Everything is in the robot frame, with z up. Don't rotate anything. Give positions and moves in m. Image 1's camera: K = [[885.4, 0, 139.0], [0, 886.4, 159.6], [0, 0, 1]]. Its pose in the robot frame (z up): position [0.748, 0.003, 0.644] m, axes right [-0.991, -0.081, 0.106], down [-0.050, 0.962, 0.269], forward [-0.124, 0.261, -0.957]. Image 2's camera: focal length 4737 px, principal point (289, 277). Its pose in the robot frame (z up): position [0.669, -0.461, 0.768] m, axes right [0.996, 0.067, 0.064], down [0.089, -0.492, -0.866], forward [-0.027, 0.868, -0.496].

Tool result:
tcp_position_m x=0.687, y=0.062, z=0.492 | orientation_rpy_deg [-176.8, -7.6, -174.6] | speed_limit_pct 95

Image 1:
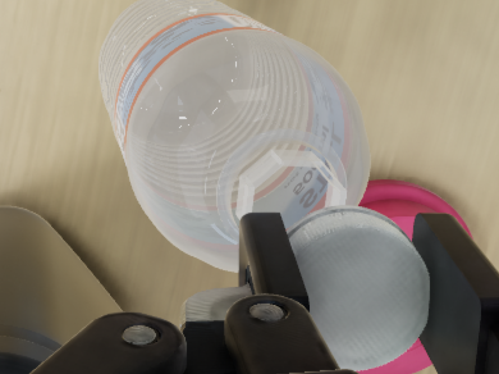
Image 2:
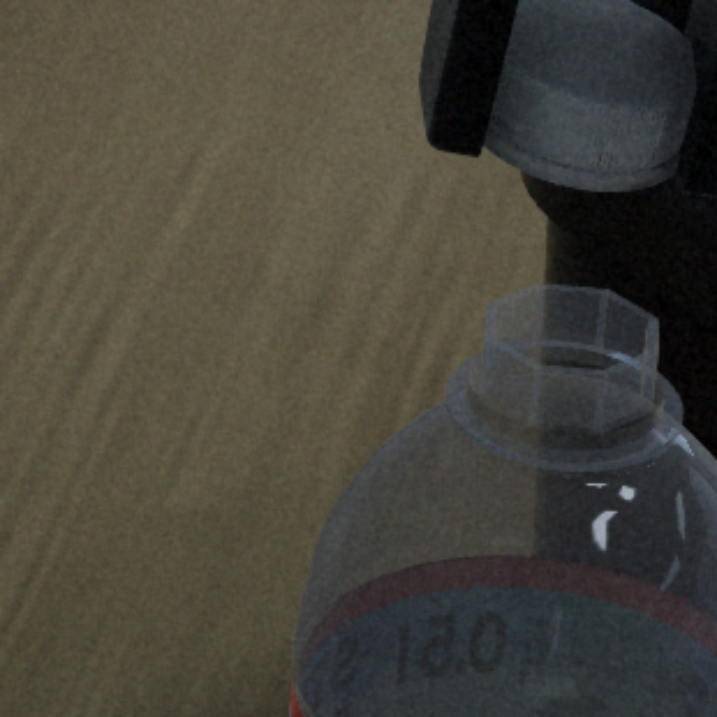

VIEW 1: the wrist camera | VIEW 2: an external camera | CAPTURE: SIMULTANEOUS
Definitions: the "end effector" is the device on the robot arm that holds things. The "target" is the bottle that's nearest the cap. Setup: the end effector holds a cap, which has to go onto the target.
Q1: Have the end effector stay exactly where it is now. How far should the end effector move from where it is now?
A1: x=0.000, y=0.000, z=0.000

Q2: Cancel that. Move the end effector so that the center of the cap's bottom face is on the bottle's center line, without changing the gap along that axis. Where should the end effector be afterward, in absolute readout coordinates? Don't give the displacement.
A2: x=0.689, y=0.057, z=0.492
